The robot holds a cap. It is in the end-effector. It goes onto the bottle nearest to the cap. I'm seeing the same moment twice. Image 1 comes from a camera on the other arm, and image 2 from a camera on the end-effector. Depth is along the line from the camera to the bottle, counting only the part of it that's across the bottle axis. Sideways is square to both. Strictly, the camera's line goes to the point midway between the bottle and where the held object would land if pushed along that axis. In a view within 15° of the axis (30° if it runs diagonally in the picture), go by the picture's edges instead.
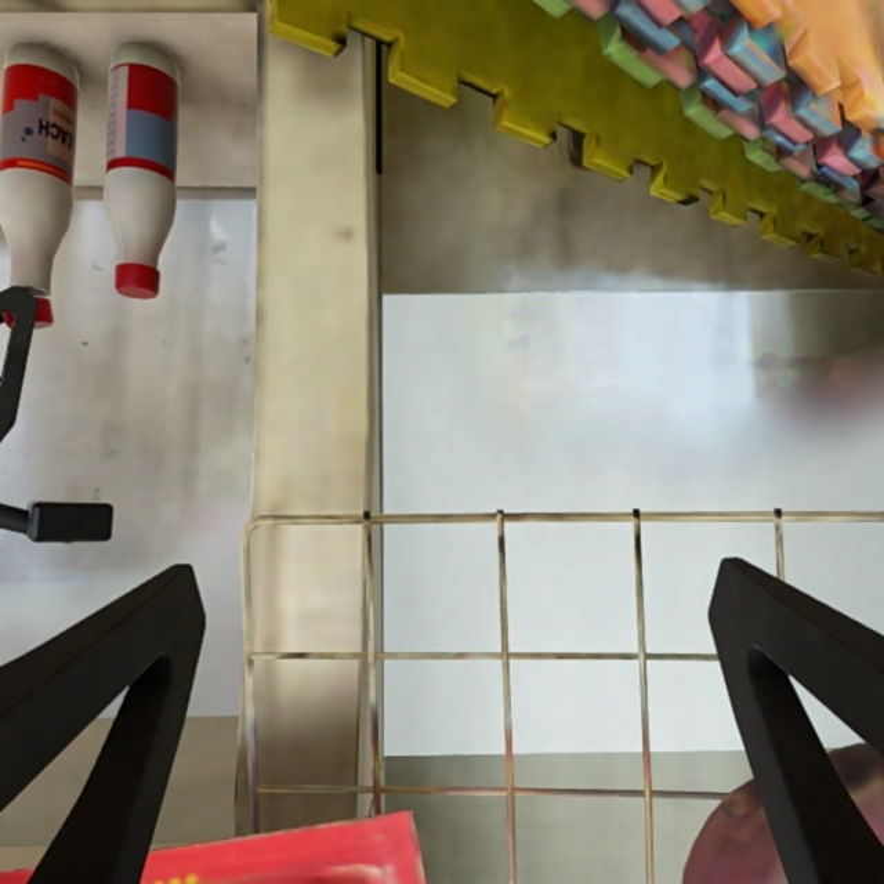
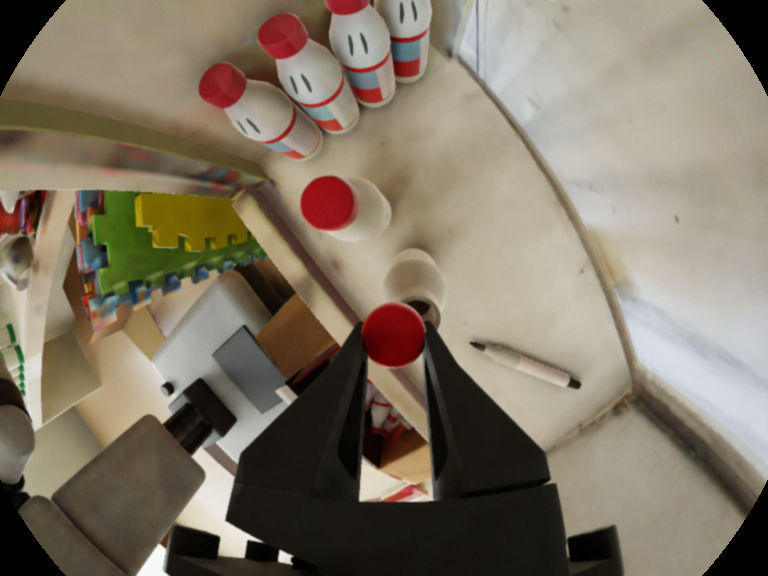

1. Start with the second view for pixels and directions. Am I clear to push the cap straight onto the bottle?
Not yet. Swing the cap's rear end 13° away from the camera, pivoting on its leading end. Move the cap 0.009 m right and 0.003 m towards the camera. Then guide it straight on.
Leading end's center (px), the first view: (26, 301)
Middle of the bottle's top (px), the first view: (30, 291)
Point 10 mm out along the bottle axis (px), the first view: (29, 307)
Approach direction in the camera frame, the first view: [-0.01, -0.99, 0.11]
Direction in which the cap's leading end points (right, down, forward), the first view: [-0.17, -0.98, -0.05]
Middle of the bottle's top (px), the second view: (416, 318)
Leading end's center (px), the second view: (394, 331)
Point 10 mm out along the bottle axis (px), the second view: (417, 326)
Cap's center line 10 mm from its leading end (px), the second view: (393, 335)
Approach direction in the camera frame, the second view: [0.08, -0.21, 0.97]
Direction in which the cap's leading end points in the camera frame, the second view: [0.05, 0.01, 1.00]
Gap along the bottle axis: 0.010 m
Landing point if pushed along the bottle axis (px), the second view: (395, 324)
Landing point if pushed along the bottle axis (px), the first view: (27, 286)
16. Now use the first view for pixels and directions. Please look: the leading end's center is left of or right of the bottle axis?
Left
